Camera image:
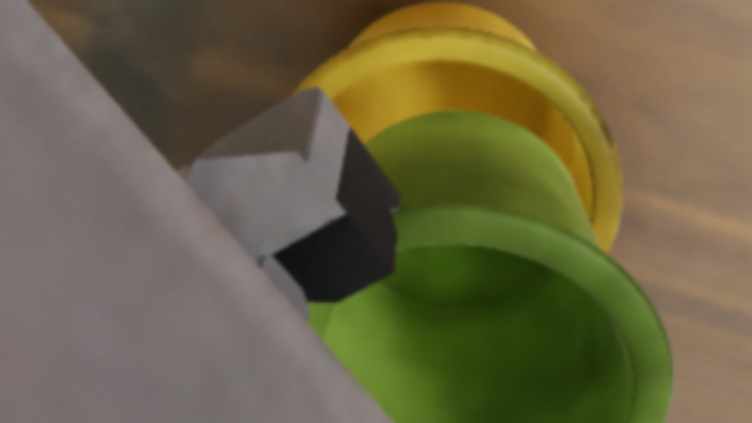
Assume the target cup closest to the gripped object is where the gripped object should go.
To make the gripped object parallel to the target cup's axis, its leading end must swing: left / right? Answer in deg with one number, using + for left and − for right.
1
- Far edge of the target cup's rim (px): (439, 334)
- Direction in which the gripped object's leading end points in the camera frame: [0.04, -0.43, 0.90]
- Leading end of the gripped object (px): (455, 215)
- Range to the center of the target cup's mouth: 15.0 cm
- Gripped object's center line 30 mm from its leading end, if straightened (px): (456, 337)
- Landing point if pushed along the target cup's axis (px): (455, 204)
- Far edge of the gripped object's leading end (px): (454, 313)
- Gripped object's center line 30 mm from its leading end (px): (453, 352)
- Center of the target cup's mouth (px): (439, 205)

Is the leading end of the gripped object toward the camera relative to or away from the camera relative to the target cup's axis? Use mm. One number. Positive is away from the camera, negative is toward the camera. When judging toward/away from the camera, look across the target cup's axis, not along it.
-0.1

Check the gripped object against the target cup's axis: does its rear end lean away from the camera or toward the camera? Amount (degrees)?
Away, 4 degrees
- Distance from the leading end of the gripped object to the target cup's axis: 2.3 mm
